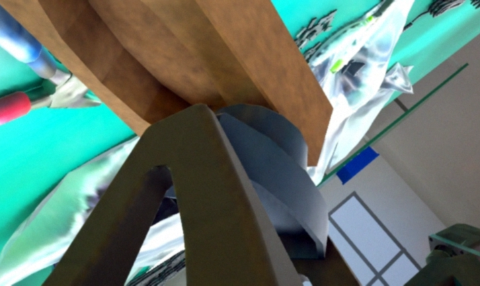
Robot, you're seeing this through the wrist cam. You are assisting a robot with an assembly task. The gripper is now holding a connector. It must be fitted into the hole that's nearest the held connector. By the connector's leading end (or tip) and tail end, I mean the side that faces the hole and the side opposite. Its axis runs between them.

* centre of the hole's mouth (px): x=144, y=72
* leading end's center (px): x=259, y=134
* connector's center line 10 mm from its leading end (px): x=251, y=168
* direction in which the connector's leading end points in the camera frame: [0.21, -0.83, 0.51]
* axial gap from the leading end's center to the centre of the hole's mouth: 2 mm
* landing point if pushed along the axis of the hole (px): x=262, y=126
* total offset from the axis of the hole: 33 mm
